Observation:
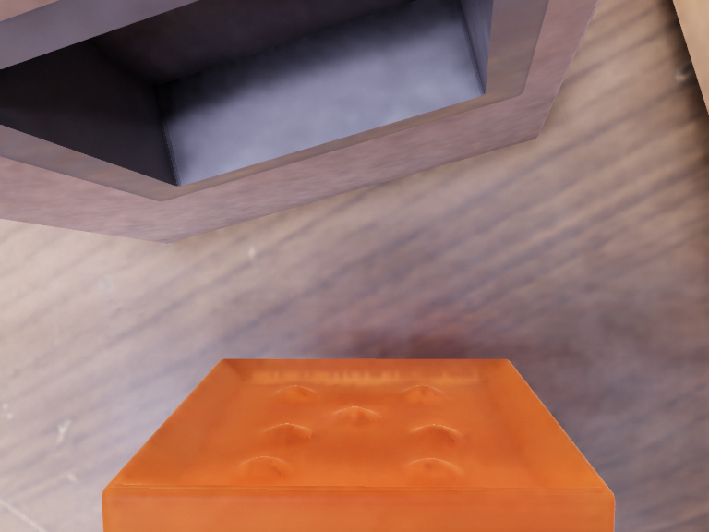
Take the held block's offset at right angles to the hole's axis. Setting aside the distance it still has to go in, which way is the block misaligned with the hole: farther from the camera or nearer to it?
Farther
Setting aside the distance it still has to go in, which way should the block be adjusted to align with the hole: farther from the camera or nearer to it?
Nearer
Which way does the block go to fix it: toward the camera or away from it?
Toward the camera, 13.1 mm.
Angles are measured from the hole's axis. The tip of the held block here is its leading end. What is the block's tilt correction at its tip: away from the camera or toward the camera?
The tip needs 12° away from the camera.
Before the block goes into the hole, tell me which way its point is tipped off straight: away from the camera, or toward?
Toward
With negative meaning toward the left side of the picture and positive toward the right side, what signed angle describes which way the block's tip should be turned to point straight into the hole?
-13°
